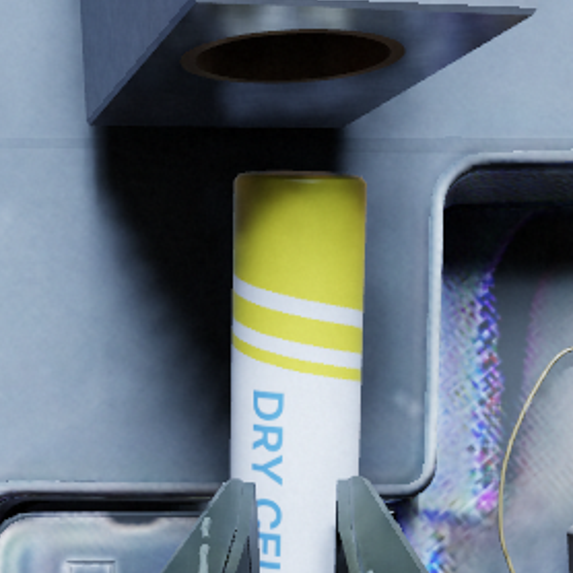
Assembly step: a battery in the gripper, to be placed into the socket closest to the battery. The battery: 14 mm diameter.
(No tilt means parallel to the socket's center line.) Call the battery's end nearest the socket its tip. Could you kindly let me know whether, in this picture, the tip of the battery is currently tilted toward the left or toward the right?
The tip is tilted toward the right.

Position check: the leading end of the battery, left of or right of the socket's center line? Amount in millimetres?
0 mm

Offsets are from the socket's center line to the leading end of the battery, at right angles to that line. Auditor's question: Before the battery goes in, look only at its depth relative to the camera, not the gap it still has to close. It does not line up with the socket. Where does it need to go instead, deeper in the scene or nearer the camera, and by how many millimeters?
Nearer the camera, 8 mm

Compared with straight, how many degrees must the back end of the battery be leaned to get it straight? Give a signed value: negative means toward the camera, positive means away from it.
-11°

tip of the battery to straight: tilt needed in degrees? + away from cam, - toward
+11°

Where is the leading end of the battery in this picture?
(300, 172)

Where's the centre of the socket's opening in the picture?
(293, 58)

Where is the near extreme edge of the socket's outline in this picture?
(291, 33)

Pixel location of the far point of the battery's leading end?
(301, 170)

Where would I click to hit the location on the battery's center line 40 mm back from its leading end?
(293, 539)

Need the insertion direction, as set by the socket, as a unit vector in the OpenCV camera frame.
[-0.05, -1.00, 0.02]

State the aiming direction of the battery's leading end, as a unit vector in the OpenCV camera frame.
[0.03, -0.99, -0.17]

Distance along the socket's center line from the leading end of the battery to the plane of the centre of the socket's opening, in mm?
10 mm

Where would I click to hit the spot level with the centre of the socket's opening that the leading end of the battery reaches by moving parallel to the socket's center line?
(295, 76)

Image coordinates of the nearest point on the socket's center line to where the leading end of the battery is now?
(298, 158)

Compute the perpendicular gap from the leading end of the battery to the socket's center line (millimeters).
8 mm
